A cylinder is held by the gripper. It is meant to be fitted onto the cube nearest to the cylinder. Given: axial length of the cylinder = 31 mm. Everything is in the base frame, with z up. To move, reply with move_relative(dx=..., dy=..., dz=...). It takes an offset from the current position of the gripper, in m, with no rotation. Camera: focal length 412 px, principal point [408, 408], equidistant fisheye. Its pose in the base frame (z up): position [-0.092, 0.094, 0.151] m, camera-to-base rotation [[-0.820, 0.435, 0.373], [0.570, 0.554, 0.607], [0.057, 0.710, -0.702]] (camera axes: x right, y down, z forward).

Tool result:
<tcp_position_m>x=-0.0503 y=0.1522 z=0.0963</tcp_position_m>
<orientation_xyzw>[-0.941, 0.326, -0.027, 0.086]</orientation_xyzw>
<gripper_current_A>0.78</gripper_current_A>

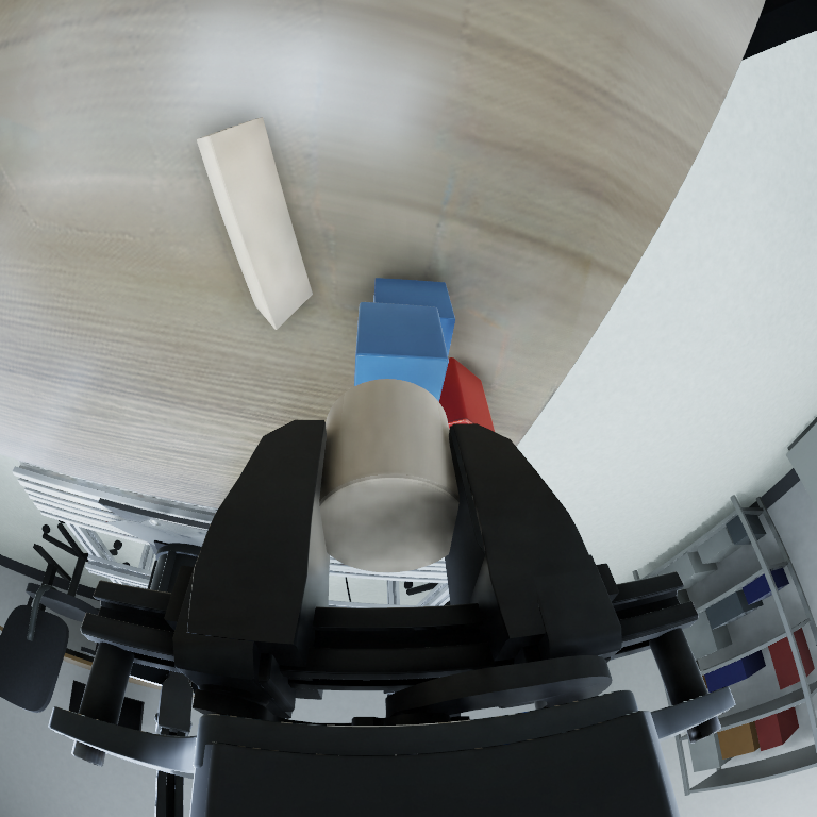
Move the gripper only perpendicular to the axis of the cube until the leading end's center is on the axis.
move_relative(dx=0.0047, dy=0.0130, dz=0.0000)
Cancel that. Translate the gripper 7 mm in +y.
move_relative(dx=0.0000, dy=0.0070, dz=0.0000)
